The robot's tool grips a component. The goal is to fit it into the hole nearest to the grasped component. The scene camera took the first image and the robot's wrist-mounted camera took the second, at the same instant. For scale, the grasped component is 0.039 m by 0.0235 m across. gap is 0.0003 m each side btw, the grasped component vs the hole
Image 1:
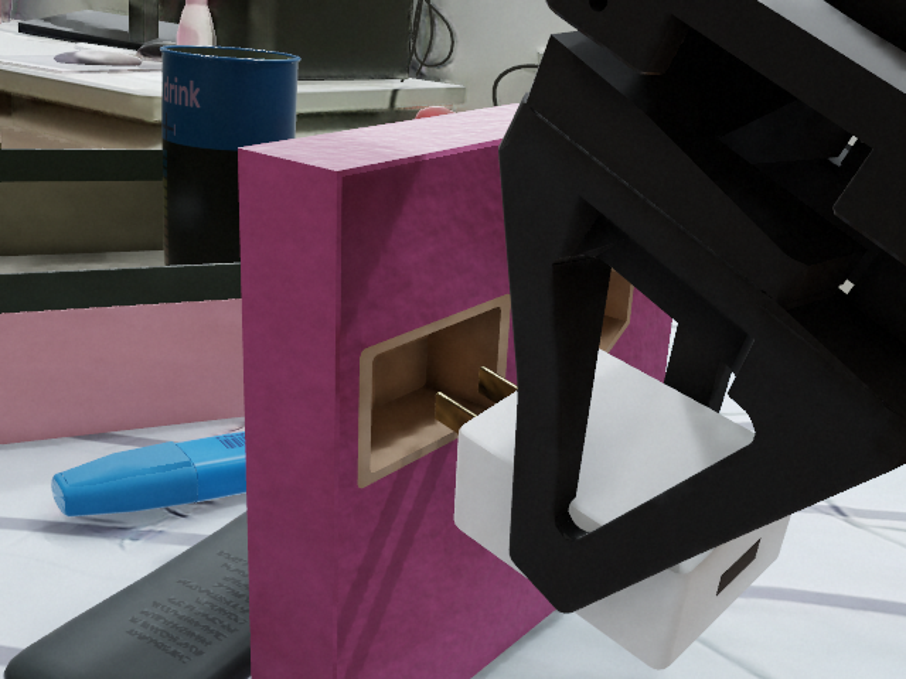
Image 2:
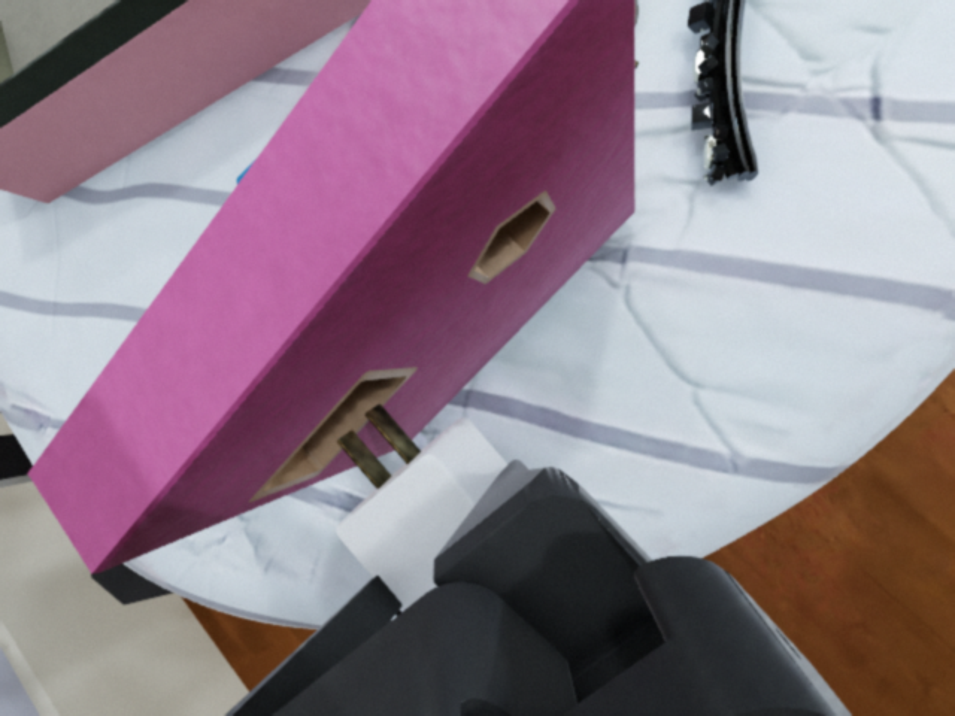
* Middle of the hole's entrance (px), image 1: [438, 385]
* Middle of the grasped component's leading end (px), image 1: [458, 391]
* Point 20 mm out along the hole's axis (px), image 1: [521, 416]
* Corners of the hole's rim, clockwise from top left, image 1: [372, 356], [501, 305], [494, 410], [369, 474]
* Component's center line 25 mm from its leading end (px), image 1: [554, 451]
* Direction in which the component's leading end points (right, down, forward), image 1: [-0.72, -0.42, 0.56]
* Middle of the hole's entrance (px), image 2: [338, 431]
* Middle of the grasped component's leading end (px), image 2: [357, 422]
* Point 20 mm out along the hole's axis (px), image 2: [387, 490]
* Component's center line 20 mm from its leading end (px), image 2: [407, 480]
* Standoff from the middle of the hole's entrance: 1.5 mm
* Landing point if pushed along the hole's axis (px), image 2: [354, 417]
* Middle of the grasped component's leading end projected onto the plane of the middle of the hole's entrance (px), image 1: [453, 389]
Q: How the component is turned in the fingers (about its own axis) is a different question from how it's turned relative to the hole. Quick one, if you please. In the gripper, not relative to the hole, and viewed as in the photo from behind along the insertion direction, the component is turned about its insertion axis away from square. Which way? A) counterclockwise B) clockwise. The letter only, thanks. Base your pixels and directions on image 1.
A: A
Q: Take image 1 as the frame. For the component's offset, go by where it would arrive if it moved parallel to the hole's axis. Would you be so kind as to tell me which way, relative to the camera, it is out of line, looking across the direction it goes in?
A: Away from the camera
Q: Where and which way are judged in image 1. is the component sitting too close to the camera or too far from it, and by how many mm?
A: too far from the camera, 5.2 mm
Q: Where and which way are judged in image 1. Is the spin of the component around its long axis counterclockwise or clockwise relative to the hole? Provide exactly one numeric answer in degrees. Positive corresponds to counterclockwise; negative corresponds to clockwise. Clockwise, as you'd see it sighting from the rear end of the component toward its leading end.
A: 11
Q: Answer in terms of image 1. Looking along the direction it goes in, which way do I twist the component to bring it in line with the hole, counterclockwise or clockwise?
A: Twist it 11° clockwise.
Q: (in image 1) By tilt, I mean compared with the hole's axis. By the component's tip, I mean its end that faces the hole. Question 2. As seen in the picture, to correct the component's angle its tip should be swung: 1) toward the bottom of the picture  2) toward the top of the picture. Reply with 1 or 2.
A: 1
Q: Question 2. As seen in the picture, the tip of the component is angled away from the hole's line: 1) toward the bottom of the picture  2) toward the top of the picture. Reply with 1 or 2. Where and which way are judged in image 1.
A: 2
